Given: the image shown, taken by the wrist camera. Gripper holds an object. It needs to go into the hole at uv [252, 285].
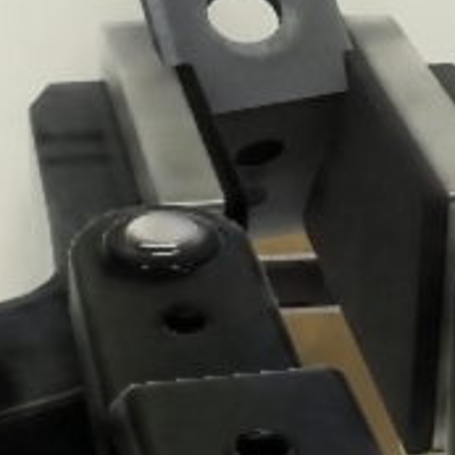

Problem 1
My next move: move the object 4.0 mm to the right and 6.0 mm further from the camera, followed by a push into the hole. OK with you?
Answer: No. Tilt the object's rear end 6.3° nearer to the camera, pivoting on its leading end. Roll it 9.4° clockwise, as seen from its rear end. Then make that move, and slide it straight in.
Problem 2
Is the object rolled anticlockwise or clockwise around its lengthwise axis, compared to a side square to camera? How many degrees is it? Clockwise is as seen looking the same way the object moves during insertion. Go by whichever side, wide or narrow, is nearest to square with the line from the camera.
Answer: anticlockwise, 30.0°
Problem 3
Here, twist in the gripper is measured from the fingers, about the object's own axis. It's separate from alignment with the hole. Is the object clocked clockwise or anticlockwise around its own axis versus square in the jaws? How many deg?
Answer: anticlockwise, 7.5°
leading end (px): (227, 230)
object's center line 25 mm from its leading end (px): (267, 96)
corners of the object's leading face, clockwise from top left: (142, 230), (303, 201), (312, 230), (150, 260)
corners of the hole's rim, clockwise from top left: (166, 265), (332, 257), (338, 306), (170, 313)
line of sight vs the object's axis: 27.0°
